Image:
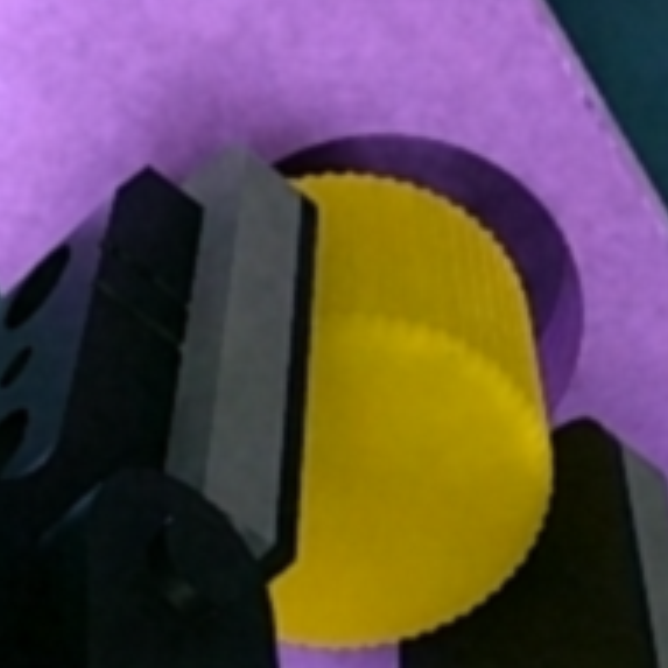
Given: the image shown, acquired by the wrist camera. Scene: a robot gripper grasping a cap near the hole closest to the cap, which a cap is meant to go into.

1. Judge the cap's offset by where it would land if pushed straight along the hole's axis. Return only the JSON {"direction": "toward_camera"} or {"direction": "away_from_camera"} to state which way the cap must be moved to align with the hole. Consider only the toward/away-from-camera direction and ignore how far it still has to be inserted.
{"direction": "away_from_camera"}
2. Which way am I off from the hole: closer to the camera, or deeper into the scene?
Closer to the camera.
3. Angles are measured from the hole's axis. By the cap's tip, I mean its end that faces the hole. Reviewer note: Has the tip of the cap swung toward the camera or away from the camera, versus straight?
The tip has swung 9° toward the camera.
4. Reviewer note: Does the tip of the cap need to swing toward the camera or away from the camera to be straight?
The tip needs to swing 9° away from the camera.
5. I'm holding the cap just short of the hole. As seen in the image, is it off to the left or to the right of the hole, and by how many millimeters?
To the left, 3.4 mm
